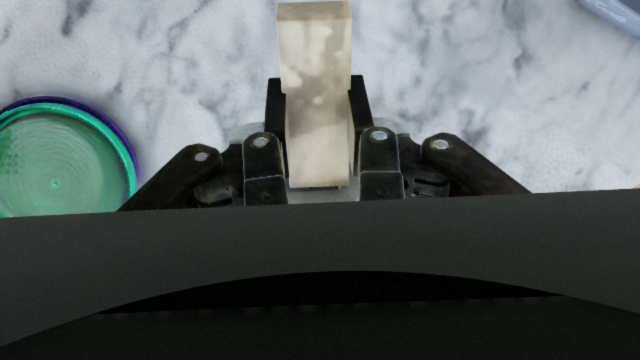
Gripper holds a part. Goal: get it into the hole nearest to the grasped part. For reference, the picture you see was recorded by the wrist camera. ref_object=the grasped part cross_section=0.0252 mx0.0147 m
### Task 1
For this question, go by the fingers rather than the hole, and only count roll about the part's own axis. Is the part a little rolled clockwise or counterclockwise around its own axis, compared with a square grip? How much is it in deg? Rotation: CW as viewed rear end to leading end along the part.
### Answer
1° clockwise

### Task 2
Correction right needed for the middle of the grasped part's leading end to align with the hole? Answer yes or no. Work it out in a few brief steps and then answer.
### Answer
Leading end at [318, 176], hole at [309, 177]
Gap along the axis ≈ 1.2 mm
Pushed straight in, it lands at [318, 177]
Its miss has a component of 9.2 px right
Scale that way ≈ 2.27 px/mm
Offset = 9.2 / 2.27 = 4.1 mm
Final answer: no

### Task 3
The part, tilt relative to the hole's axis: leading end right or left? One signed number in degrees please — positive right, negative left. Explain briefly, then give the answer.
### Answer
Leading end at [318, 176]
50 mm back along its center line: [315, 75]
If it were straight, that would be at [315, 81]
The difference has a component of 0.1 px left
At about 2.7 px/mm, that's 0.1 / 2.7 = 0.0 mm
Its rear end leans asin(0.0 / 50) = 0° that way
Final answer: 0

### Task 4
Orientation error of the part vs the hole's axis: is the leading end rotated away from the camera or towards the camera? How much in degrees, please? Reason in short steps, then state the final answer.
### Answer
Leading end at [318, 176]
50 mm back along its center line: [315, 75]
If it were straight, that would be at [315, 81]
The difference has a component of 6.1 px away from the camera
At about 1.59 px/mm, that's 6.1 / 1.59 = 3.8 mm
Its rear end leans asin(3.8 / 50) = 4° that way, so its leading end points towards the camera
Final answer: 4° towards

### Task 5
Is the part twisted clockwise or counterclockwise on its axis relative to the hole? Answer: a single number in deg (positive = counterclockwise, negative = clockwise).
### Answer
-2

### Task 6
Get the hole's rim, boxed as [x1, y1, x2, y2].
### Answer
[278, 162, 341, 193]

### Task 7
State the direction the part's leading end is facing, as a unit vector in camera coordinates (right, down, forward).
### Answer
[0.02, 0.74, 0.67]

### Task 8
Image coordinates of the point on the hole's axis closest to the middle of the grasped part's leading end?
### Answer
[309, 175]
